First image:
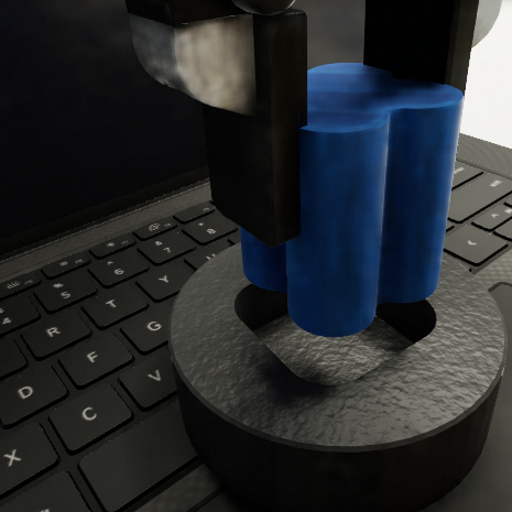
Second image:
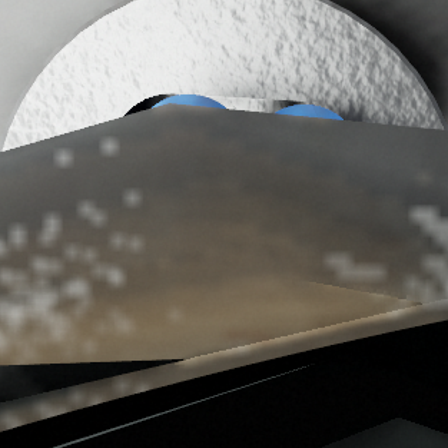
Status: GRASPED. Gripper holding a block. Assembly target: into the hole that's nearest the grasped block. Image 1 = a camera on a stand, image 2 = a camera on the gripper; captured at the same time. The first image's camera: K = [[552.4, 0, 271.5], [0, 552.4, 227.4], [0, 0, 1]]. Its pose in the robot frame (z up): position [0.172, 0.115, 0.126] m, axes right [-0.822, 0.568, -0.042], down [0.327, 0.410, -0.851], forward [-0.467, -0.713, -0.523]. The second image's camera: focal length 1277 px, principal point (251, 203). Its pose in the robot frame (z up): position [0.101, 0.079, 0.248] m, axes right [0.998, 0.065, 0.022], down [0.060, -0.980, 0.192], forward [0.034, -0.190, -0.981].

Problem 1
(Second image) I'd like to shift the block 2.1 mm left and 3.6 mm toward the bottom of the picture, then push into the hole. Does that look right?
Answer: Yes. It's already straight, so go ahead.
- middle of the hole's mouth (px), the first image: (332, 308)
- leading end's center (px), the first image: (337, 273)
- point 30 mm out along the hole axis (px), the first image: (334, 198)
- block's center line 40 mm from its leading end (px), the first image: (341, 96)
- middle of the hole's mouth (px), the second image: (227, 218)
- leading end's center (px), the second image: (241, 212)
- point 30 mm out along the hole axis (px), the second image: (228, 260)
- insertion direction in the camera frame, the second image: [-0.02, -0.19, 0.98]
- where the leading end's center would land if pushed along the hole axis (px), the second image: (240, 196)
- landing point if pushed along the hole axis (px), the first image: (336, 319)
